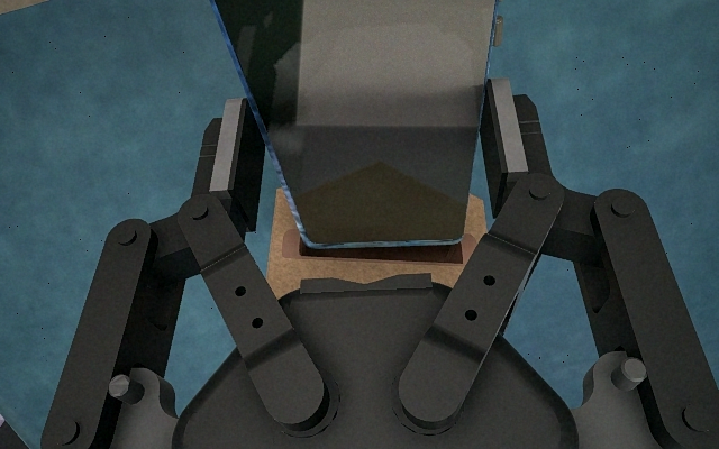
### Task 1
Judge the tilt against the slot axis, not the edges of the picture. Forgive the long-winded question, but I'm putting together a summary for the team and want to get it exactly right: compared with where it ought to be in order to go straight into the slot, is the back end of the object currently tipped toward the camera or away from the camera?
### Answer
Toward
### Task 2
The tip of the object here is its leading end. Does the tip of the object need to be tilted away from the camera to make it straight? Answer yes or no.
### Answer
no
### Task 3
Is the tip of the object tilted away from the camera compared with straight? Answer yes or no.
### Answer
yes
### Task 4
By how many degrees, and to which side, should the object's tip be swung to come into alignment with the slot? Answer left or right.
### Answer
9.1 degrees, left
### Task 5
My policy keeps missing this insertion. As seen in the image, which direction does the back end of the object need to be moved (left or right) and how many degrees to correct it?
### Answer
Right, 9.1 degrees
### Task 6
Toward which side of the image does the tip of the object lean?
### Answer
Right
